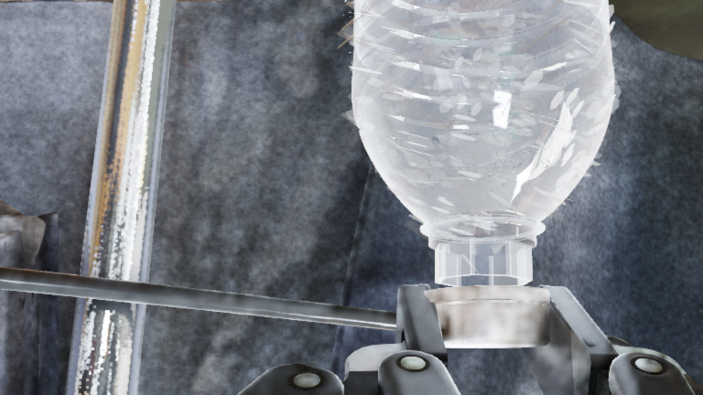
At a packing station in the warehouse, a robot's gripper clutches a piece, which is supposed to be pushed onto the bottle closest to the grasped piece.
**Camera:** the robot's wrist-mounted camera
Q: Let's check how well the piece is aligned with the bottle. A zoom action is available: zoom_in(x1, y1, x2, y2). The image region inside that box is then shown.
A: zoom_in(370, 185, 580, 395)
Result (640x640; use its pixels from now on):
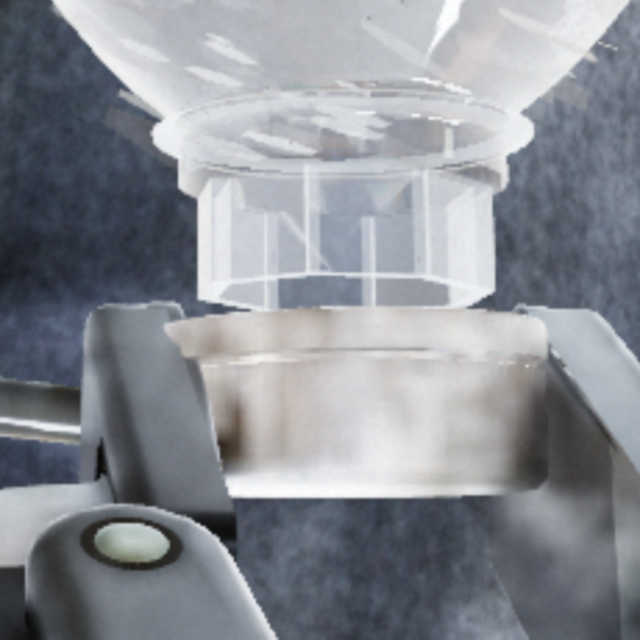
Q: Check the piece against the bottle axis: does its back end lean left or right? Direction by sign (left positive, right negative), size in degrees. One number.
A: -1
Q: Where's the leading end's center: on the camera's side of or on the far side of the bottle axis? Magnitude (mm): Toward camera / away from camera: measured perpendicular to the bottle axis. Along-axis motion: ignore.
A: 7 mm to the camera's side
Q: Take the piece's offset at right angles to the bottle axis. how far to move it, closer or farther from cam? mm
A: farther, 7 mm
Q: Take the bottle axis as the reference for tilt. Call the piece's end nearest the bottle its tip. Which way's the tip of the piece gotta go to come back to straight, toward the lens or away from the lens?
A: Away
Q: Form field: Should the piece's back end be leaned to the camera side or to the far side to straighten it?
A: The back end should be leaned 2° to the camera side.
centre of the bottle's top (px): (343, 294)
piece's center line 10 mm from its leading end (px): (353, 465)
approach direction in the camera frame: [0.03, -0.97, 0.26]
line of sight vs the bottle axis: 82 degrees
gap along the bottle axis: 4 mm
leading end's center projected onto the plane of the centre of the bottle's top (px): (346, 281)
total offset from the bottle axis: 7 mm
